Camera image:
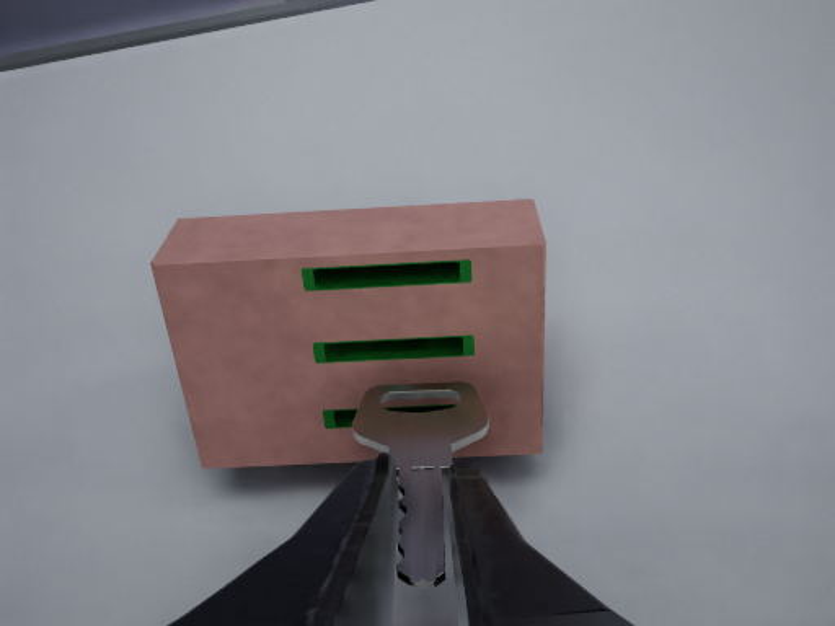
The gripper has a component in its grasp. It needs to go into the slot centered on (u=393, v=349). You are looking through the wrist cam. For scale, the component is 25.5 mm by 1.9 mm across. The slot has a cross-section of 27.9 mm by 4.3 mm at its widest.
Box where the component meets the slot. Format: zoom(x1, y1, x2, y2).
zoom(250, 266, 610, 626)
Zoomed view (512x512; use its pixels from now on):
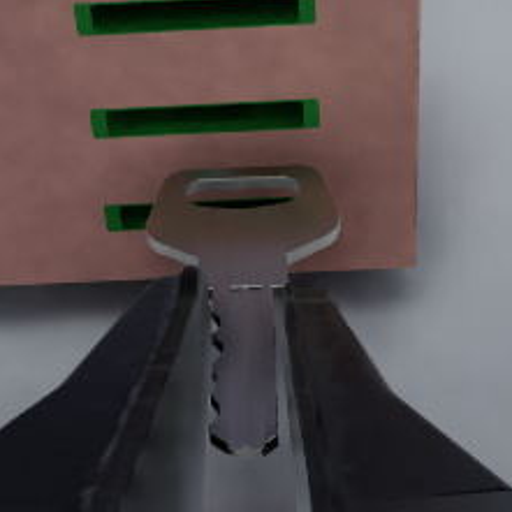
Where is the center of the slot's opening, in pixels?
[204, 118]
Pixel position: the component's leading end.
[242, 172]
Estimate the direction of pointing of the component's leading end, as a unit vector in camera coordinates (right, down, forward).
[0.00, -0.50, 0.86]
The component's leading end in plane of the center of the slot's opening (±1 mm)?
No
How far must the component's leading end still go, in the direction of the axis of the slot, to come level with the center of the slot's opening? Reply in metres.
0.0050 m
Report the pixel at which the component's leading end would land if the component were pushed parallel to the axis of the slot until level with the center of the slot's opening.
[242, 151]
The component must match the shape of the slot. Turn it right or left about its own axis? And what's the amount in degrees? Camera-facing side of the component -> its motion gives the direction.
Left, 1 degree
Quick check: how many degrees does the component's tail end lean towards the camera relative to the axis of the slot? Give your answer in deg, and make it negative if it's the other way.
0
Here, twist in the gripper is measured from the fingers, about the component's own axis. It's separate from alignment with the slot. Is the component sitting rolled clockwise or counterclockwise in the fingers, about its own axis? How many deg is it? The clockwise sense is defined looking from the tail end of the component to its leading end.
0 degrees
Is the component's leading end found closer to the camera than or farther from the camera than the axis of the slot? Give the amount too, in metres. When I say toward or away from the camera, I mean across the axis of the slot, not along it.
Farther, 0.0054 m
